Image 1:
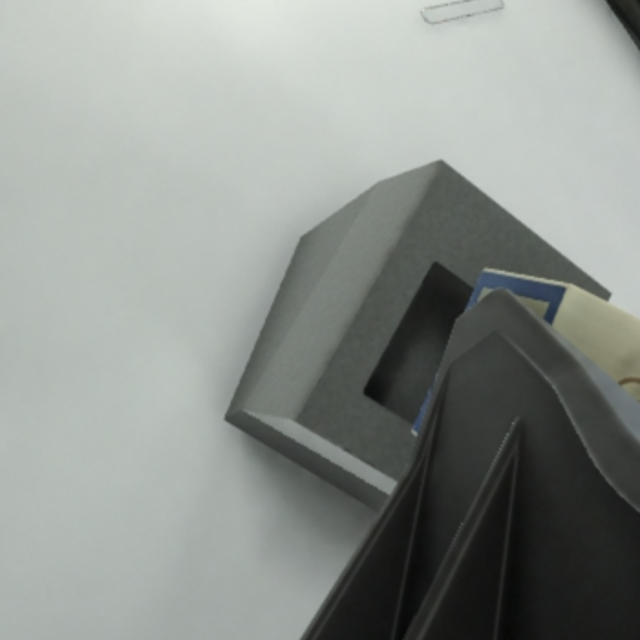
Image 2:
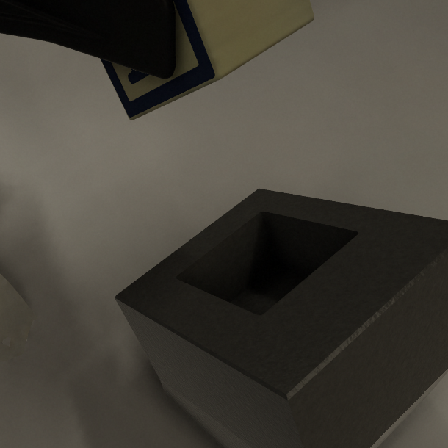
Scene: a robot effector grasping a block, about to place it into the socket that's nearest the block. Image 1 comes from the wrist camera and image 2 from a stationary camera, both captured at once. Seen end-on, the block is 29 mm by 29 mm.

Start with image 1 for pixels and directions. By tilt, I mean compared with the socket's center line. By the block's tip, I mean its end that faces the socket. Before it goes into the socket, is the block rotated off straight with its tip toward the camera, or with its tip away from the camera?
It's rotated with its tip away from the camera.
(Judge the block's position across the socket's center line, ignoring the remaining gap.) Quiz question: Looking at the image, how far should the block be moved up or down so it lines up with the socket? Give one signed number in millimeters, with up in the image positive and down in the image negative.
+2.6 mm
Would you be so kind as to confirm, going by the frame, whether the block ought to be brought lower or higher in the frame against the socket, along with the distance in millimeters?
Higher, 2.6 mm
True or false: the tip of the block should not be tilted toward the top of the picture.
True
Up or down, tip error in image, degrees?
Up 9°
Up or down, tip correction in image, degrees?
Down 9°
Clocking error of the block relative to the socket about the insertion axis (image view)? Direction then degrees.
CCW 9 deg
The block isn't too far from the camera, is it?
No, it isn't.
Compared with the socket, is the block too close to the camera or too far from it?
Too close
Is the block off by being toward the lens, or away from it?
Toward the lens, 9.6 mm.
